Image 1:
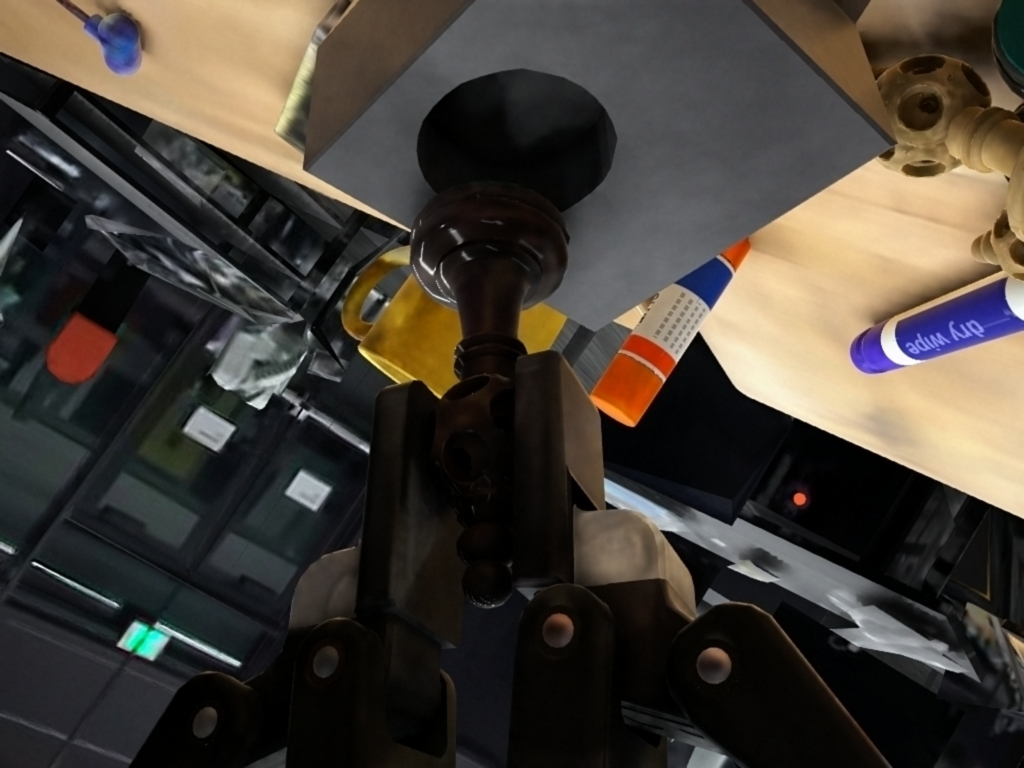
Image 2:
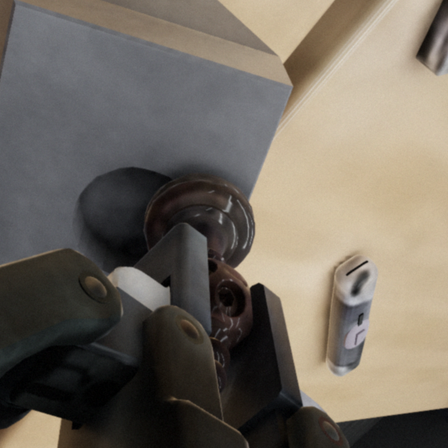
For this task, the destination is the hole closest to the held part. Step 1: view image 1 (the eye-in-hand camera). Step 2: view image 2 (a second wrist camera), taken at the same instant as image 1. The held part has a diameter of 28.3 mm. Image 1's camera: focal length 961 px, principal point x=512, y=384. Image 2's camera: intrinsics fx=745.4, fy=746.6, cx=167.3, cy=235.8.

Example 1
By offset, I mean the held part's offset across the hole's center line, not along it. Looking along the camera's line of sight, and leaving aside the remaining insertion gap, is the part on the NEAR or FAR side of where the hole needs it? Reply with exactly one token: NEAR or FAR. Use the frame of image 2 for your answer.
NEAR
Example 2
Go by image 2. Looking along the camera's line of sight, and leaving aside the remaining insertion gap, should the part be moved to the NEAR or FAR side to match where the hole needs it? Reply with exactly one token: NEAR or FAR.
FAR
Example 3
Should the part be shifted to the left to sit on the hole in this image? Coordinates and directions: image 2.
Yes
